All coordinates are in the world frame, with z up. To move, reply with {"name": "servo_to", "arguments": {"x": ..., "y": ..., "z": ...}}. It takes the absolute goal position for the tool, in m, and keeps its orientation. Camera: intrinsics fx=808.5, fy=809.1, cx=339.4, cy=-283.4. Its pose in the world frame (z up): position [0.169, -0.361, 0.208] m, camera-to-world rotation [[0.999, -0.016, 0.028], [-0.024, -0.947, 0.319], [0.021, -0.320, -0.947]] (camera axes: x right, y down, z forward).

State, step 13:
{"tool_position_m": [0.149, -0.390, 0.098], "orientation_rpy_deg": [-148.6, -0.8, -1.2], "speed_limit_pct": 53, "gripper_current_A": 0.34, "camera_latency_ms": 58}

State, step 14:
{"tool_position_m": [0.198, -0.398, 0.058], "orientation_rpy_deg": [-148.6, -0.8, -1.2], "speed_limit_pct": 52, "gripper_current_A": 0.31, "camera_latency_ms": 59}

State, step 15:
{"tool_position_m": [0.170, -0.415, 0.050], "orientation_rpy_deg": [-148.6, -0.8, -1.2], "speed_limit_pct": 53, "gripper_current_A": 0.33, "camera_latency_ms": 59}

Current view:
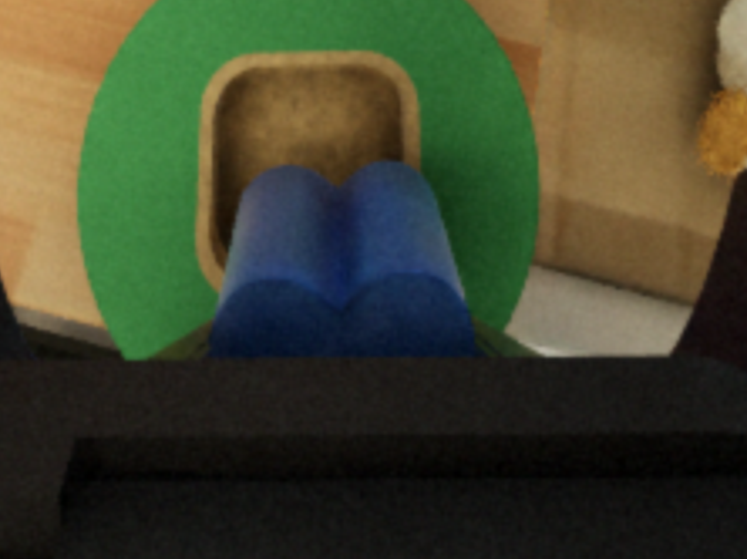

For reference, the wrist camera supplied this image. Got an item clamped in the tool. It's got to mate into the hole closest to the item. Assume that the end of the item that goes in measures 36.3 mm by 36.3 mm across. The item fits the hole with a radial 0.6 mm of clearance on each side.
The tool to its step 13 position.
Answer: {"name": "servo_to", "arguments": {"x": 0.149, "y": -0.390, "z": 0.098}}

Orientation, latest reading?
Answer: [-148.6, -0.8, -1.2]

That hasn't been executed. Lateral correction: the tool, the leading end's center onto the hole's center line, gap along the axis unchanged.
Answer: {"name": "servo_to", "arguments": {"x": 0.165, "y": -0.400, "z": 0.050}}
